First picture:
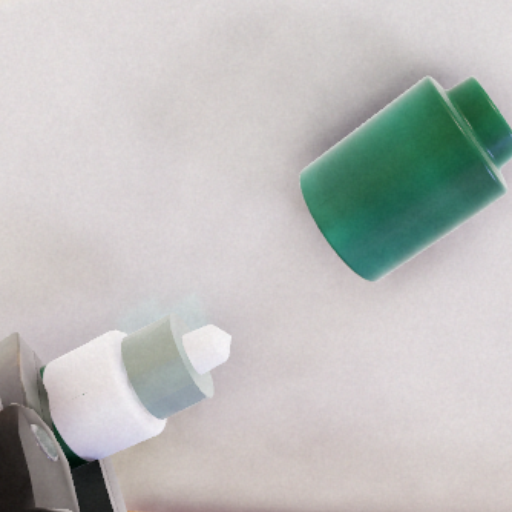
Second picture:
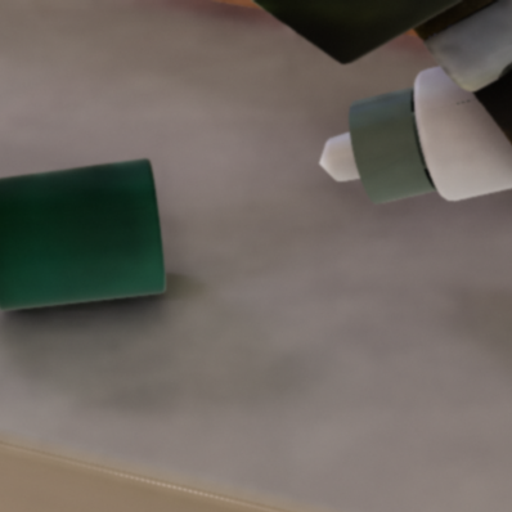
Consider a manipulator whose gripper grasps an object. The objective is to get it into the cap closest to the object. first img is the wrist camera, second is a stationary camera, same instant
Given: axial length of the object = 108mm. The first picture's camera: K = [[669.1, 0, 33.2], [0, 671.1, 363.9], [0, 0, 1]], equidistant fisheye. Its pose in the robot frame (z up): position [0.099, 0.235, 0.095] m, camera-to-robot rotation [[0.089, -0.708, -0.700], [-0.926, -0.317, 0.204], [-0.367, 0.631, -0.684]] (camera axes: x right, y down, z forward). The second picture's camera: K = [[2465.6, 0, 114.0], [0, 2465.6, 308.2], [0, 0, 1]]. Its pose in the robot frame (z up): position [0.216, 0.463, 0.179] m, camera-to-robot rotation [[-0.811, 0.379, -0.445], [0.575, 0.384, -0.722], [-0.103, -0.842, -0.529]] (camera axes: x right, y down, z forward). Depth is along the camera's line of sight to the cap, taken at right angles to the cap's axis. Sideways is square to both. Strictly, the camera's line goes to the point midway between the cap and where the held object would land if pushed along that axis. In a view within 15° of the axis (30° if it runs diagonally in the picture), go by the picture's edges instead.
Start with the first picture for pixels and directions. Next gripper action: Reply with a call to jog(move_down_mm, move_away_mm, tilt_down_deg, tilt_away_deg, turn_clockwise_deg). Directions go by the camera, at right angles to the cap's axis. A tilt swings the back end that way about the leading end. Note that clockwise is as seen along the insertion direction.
jog(-4.4, 3.6, 7, 20, 0)
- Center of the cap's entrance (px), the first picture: (339, 225)
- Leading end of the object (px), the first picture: (231, 336)
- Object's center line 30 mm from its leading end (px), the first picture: (68, 413)
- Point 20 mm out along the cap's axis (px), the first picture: (238, 296)
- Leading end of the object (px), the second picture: (319, 163)
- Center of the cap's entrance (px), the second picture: (157, 225)
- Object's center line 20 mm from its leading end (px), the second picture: (461, 130)
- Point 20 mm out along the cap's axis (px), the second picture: (303, 207)
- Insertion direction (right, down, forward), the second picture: [-0.99, 0.12, -0.01]
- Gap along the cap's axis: 22.9 mm
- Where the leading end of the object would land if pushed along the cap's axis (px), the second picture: (152, 183)
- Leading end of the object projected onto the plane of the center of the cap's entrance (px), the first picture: (351, 257)
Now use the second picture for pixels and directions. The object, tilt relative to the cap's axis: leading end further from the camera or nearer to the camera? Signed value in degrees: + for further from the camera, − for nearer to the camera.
20
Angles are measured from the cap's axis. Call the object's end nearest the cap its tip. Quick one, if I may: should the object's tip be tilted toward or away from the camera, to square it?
Toward
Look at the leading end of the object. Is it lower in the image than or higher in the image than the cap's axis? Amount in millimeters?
Higher, 5.7 mm
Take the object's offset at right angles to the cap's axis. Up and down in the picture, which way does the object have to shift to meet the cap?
Down
